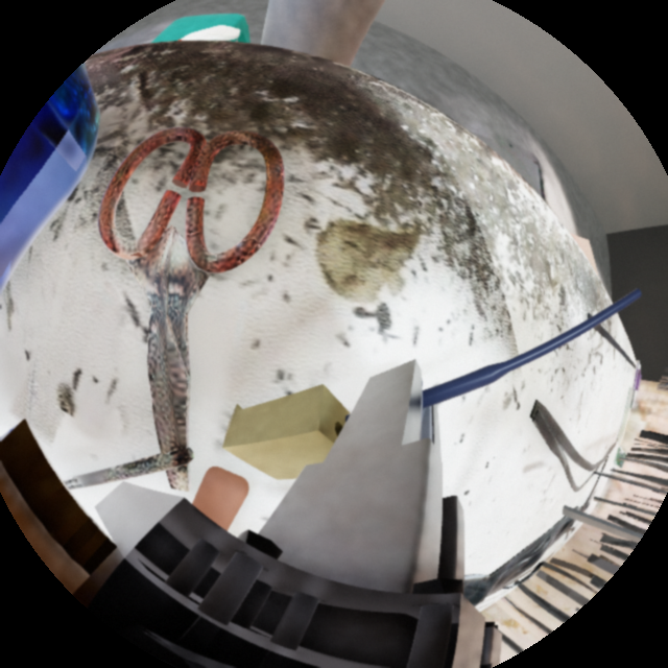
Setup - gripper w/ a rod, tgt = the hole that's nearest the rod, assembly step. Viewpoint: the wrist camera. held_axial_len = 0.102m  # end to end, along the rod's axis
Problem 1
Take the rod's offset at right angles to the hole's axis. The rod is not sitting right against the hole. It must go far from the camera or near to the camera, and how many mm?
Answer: Far from the camera, by 2.2 mm.

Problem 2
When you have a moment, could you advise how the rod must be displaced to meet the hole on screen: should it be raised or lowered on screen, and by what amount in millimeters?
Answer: Lowered, 2.1 mm

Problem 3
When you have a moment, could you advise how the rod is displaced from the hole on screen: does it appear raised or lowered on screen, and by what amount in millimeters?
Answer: Raised, 2.1 mm

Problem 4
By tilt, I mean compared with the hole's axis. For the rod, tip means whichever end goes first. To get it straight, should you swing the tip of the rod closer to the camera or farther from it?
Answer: closer

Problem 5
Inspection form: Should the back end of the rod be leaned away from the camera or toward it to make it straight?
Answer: The back end should be leaned 7° away from the camera.

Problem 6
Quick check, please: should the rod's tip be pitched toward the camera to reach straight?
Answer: Yes
